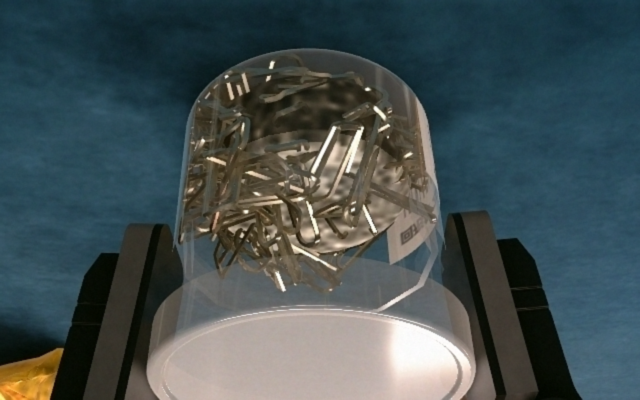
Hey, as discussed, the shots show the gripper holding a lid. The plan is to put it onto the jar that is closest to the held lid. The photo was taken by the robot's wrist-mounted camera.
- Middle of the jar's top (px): [309, 264]
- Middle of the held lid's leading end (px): [311, 339]
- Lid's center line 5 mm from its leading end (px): [311, 364]
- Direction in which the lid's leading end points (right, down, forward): [-0.01, -0.80, 0.60]
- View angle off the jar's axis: 58.6°
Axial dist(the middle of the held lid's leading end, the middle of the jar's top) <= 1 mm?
No
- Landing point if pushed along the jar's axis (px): [309, 258]
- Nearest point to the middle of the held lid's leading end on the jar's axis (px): [311, 344]
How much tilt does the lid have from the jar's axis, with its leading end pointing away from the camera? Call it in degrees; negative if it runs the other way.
0.5
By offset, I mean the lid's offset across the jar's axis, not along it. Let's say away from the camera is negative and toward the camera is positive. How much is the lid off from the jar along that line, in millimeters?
+2.3 mm
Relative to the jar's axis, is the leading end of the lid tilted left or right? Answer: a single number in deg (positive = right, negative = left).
0.8
